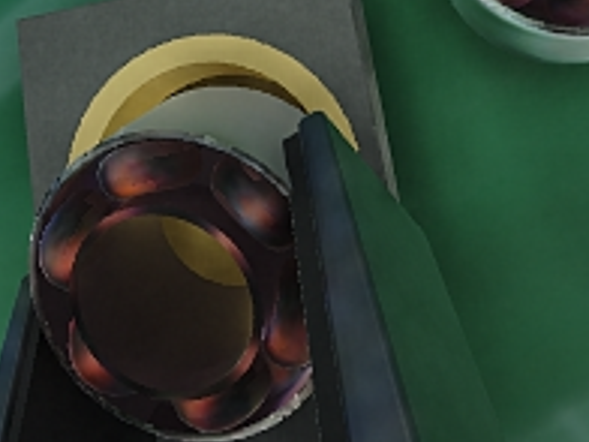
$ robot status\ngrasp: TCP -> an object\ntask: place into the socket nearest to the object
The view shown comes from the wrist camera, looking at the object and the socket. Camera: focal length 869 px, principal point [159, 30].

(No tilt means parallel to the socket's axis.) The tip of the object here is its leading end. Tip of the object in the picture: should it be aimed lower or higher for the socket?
lower

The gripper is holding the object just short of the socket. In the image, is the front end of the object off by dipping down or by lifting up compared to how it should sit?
up

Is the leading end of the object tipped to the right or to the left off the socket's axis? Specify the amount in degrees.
right, 1°

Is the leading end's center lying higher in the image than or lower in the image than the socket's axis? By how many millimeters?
lower, 4.7 mm

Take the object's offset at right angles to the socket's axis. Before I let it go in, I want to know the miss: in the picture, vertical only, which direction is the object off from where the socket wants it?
Down
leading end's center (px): [230, 213]
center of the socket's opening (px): [206, 186]
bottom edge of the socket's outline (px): [207, 318]
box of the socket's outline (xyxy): [90, 62, 333, 317]
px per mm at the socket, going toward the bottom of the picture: 5.5
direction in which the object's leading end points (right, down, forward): [0.32, -0.13, 0.94]
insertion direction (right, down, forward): [0.33, 0.18, 0.93]
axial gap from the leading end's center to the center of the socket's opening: 7.1 mm
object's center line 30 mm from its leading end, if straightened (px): [177, 217]
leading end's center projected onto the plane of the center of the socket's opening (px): [240, 213]
